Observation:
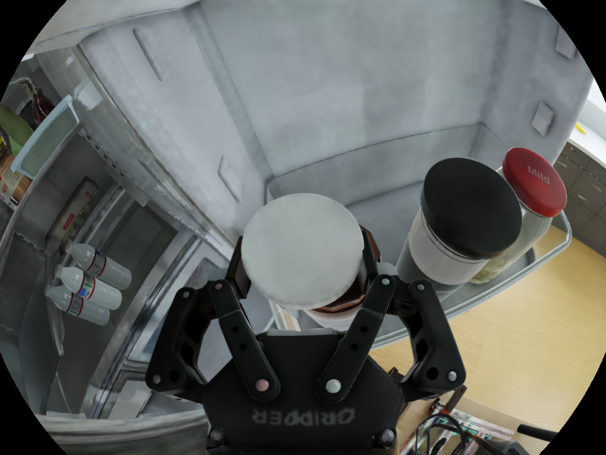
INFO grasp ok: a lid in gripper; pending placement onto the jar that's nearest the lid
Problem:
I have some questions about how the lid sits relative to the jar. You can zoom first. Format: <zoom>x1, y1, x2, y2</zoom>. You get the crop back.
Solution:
<zoom>170, 130, 390, 350</zoom>
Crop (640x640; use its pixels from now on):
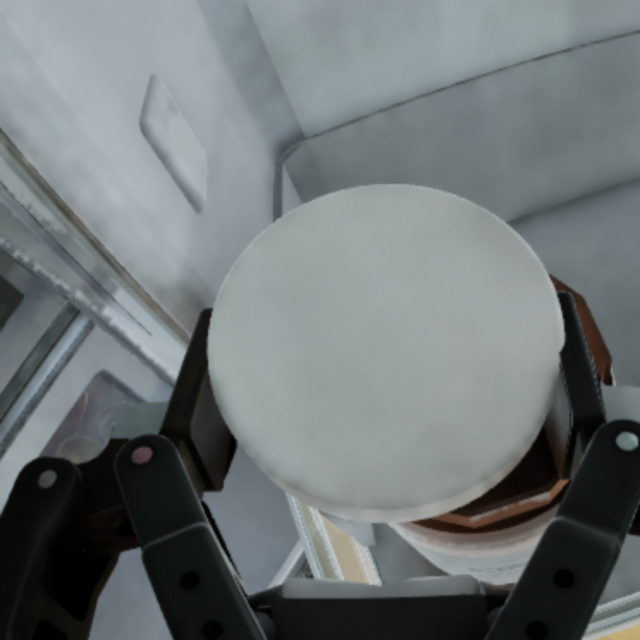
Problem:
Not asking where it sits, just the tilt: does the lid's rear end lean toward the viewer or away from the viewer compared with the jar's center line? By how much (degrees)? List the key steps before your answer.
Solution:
Lower end at (387, 357)
10 mm back along its center line: (384, 337)
If it were straight, that would be at (377, 336)
The difference has a component of 3.3 px toward the viewer
At about 4.17 px/mm, that's 3.3 / 4.17 = 0.8 mm
Its rear end leans asin(0.8 / 10) = 5° that way, so its lower end points away from the viewer
So: toward, 5°
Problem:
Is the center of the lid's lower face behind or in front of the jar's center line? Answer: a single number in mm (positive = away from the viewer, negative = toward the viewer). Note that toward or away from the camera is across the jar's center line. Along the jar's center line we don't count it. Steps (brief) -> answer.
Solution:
Lower end at (387, 357), jar at (466, 372)
Gap along the axis ≈ 9.0 mm
Pushed straight on, it lands at (395, 373)
Its miss has a component of 24.0 px away from the viewer
Scale that way ≈ 3.9 px/mm
Offset = 24.0 / 3.9 = 6.2 mm
So: 6.2
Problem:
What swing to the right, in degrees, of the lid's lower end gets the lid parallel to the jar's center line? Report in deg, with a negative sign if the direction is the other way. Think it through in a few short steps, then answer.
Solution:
Lower end at (387, 357)
10 mm back along its center line: (384, 337)
If it were straight, that would be at (377, 336)
The difference has a component of 6.7 px to the right
At about 4.81 px/mm, that's 6.7 / 4.81 = 1.4 mm
Its rear end leans asin(1.4 / 10) = 8° that way, so its lower end points to the left
So: 8
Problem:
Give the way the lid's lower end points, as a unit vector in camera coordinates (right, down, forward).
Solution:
[0.05, 0.50, 0.86]
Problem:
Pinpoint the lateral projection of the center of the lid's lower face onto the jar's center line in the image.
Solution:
(461, 355)
